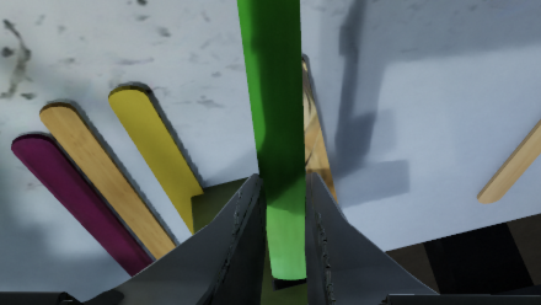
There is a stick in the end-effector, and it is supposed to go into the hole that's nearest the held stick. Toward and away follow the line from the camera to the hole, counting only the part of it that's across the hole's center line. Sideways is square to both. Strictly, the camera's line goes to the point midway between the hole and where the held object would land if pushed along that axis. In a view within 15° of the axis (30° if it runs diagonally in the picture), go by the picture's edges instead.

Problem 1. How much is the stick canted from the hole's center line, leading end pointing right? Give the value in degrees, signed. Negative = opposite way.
-6

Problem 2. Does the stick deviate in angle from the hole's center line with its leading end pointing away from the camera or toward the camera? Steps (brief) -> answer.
If it were straight, the stick would be seen about 25° from end-on
It's seen about 19° from end-on
Its tail end leans 25 - 19 = 6° toward the camera, so its leading end points away from the camera
=> away

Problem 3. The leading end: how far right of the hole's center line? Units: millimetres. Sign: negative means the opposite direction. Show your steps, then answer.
Leading end at [290, 277], hole at [294, 280]
Gap along the axis ≈ 3.8 mm
Pushed straight in, it lands at [292, 281]
Its miss has a component of 1.7 px left
Scale that way ≈ 3.01 px/mm
Offset = 1.7 / 3.01 = 0.6 mm
=> -0.6

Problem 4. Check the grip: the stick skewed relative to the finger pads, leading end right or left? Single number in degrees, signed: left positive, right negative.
0

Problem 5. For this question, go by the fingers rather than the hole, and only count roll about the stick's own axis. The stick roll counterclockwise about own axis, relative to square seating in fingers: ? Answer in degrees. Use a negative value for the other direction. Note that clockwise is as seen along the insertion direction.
0

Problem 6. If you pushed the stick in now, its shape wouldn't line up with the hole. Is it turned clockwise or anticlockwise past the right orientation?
It's turned clockwise past it.

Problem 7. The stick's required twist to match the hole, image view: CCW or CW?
CCW

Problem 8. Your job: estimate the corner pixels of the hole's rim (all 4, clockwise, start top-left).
[273, 280], [313, 270], [315, 280], [275, 290]

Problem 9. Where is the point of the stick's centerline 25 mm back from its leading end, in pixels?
[288, 248]

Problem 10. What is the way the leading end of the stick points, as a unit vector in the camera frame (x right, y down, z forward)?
[0.01, 0.54, 0.84]

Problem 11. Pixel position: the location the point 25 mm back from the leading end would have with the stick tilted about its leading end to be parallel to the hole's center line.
[276, 243]
